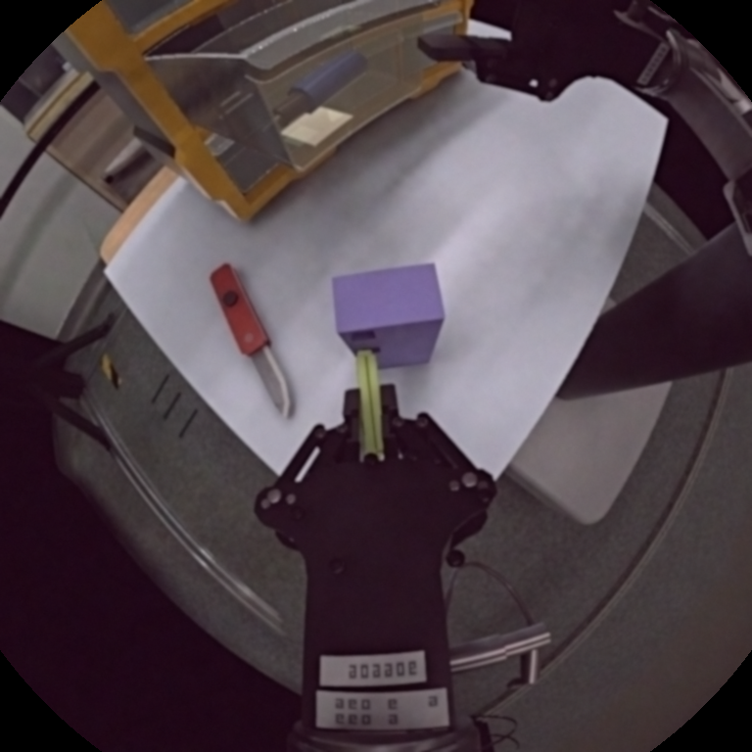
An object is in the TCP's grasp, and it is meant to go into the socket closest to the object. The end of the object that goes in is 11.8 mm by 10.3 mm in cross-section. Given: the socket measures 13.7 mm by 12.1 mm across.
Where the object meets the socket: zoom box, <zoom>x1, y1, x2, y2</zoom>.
<zoom>290, 330, 410, 450</zoom>
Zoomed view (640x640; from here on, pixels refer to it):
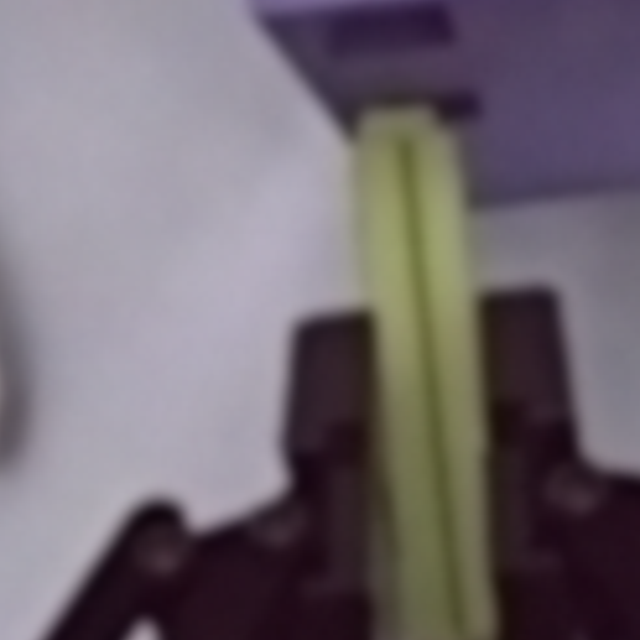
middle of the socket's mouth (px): x=425, y=111
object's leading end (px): x=394, y=121
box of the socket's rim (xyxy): [359, 88, 486, 132]
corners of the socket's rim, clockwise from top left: x=359, y=104, x=475, y=88, x=486, y=117, x=378, y=132
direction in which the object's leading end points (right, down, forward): [-0.11, -0.97, 0.22]
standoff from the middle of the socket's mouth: 3 mm
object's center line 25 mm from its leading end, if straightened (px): x=422, y=364
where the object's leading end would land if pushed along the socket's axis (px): x=391, y=95
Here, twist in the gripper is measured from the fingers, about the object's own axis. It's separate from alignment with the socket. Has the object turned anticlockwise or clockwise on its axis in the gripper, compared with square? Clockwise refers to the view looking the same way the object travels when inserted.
clockwise
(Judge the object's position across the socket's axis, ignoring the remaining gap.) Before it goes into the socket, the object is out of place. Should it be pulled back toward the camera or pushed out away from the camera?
Pushed out
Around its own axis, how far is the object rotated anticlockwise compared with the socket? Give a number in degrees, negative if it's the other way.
-12.6
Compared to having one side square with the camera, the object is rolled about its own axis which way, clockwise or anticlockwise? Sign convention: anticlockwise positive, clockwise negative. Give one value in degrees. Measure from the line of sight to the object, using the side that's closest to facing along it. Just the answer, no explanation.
-6.3
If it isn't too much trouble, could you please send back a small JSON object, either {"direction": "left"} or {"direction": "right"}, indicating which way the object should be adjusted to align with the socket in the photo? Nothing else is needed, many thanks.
{"direction": "right"}
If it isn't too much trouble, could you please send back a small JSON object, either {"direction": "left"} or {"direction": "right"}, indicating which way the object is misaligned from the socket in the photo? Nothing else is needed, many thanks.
{"direction": "left"}
